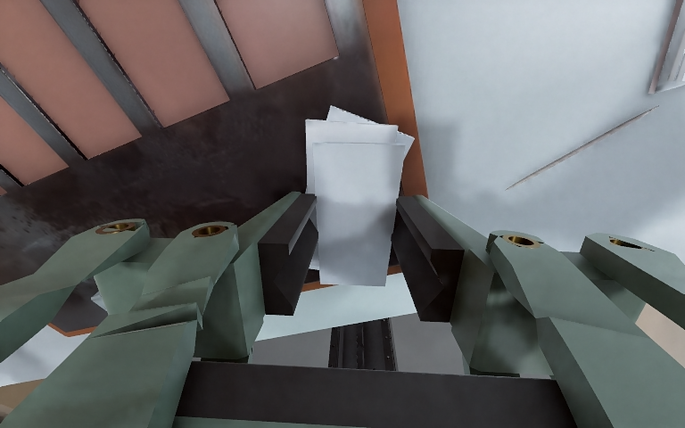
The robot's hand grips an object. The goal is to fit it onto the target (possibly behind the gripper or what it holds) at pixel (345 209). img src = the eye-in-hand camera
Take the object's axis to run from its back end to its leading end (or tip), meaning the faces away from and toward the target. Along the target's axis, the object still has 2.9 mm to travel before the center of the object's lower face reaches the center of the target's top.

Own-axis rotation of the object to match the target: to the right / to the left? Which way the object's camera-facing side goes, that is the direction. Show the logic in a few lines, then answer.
Across its leading end, its midline runs from x=317, y=223 to x=393, y=225
Matched to the target, that would run from x=317, y=222 to x=392, y=227
So it's rolled about 3° to the left
Answer: right
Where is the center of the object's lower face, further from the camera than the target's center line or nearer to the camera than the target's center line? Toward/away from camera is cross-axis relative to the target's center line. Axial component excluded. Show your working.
Leading end at x=355, y=224, target at x=345, y=209
Gap along the axis ≈ 2.9 mm
Pushed straight on, it lands at x=355, y=221
Its miss has a component of 11.7 px further from the camera
Scale that way ≈ 1.81 px/mm
Offset = 11.7 / 1.81 = 6.5 mm
Answer: further
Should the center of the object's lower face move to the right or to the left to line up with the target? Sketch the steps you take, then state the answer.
Leading end at x=355, y=224, target at x=345, y=209
Gap along the axis ≈ 2.9 mm
Pushed straight on, it lands at x=355, y=221
Its miss has a component of 10.0 px to the right
Scale that way ≈ 2.14 px/mm
Offset = 10.0 / 2.14 = 4.7 mm
Answer: left
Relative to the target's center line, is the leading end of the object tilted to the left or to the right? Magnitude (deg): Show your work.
Leading end at x=355, y=224
10 mm back along its center line: x=355, y=237
If it were straight, that would be at x=355, y=237
The difference has a component of 0.1 px to the right
At about 2.34 px/mm, that's 0.1 / 2.34 = 0.0 mm
Its back end leans asin(0.0 / 10) = 0° that way
Answer: 0°
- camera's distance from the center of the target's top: 10.6 cm
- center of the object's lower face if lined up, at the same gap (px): x=345, y=212
